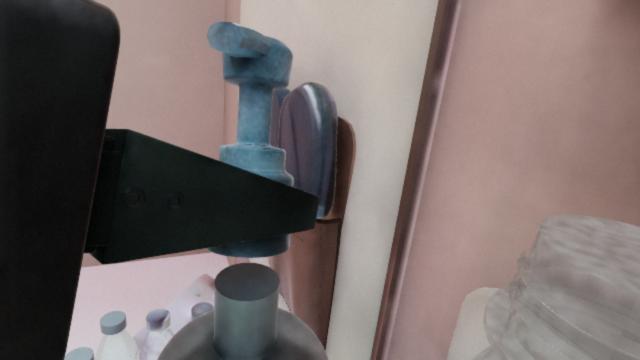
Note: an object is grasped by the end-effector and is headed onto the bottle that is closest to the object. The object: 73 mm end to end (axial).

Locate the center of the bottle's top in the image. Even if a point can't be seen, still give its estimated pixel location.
(247, 280)
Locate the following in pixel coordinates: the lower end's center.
(248, 247)
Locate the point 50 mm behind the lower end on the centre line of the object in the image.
(255, 105)
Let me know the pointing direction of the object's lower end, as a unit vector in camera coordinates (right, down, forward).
[-0.06, 1.00, 0.06]
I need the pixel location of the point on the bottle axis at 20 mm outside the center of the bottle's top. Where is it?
(249, 232)
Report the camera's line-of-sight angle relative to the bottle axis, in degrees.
55°
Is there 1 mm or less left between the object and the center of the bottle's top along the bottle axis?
No
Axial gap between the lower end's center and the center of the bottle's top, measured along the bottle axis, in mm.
13.7 mm
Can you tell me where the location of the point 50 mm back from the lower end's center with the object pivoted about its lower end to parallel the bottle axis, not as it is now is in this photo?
(253, 107)
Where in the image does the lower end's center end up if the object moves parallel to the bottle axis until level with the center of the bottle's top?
(246, 279)
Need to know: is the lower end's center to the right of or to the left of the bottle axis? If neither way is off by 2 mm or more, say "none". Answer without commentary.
none
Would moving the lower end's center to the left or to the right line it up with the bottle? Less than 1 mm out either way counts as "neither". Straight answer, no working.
neither
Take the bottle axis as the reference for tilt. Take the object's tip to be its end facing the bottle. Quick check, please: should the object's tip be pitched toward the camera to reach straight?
No
